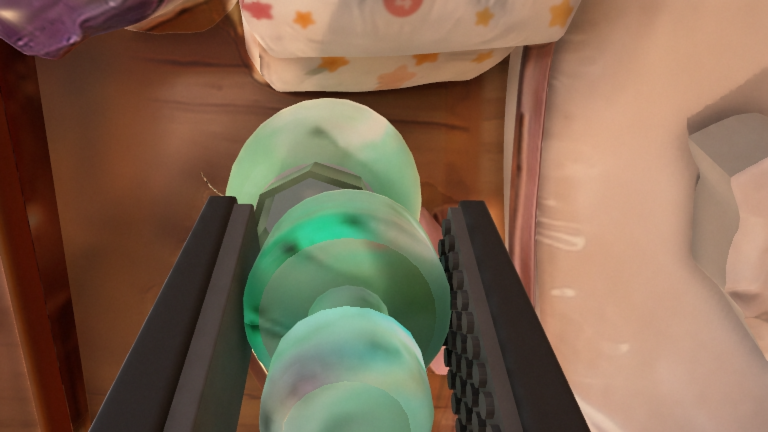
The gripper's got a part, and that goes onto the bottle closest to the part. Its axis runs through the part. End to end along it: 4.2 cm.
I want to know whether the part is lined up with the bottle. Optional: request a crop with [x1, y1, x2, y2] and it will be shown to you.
[160, 72, 520, 432]
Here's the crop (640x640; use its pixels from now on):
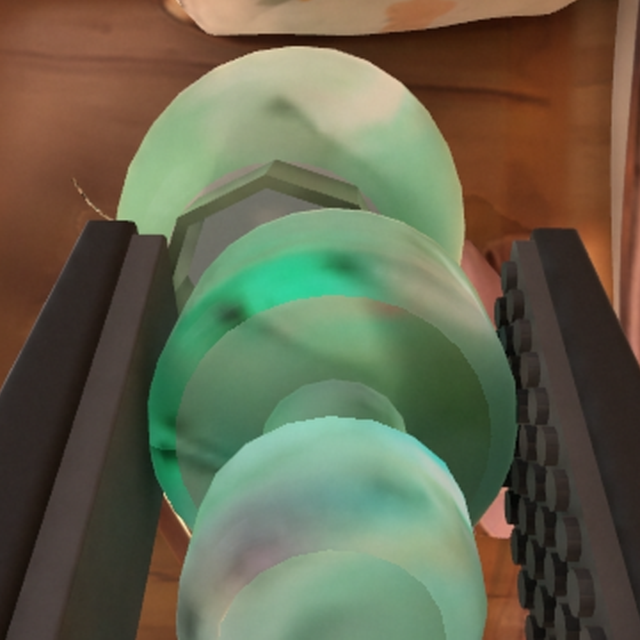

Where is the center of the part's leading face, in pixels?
(336, 358)

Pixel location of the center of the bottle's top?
(276, 297)

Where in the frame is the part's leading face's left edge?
(178, 336)

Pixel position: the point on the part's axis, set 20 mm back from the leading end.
(335, 454)

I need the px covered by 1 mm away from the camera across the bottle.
8.5

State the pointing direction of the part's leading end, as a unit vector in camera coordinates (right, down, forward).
[-0.07, -0.30, 0.95]

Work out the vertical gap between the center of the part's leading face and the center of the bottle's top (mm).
6.1

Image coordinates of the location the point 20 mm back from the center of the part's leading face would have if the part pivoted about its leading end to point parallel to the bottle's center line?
(332, 439)

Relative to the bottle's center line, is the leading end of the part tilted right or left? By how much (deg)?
1 deg left

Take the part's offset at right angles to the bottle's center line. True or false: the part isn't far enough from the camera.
False

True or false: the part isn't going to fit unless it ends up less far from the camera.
True

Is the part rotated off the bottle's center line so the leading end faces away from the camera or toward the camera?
toward

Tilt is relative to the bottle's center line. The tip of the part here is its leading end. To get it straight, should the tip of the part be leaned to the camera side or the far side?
Lean it 4° to the far side.
